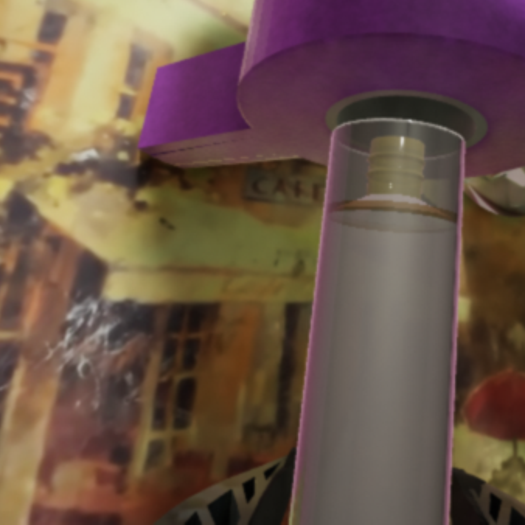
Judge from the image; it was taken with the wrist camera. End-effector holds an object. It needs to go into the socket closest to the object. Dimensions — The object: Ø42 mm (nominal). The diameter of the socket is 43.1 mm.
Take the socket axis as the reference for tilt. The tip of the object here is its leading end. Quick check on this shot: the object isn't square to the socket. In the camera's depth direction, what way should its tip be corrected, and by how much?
Away from the camera, 5°

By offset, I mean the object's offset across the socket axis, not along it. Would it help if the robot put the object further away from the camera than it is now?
No

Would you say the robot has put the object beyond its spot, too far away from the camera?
Yes

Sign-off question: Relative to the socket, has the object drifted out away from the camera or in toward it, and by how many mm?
Out away from the camera, 5.1 mm

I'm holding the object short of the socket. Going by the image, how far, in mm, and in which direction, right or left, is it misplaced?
2.1 mm, left
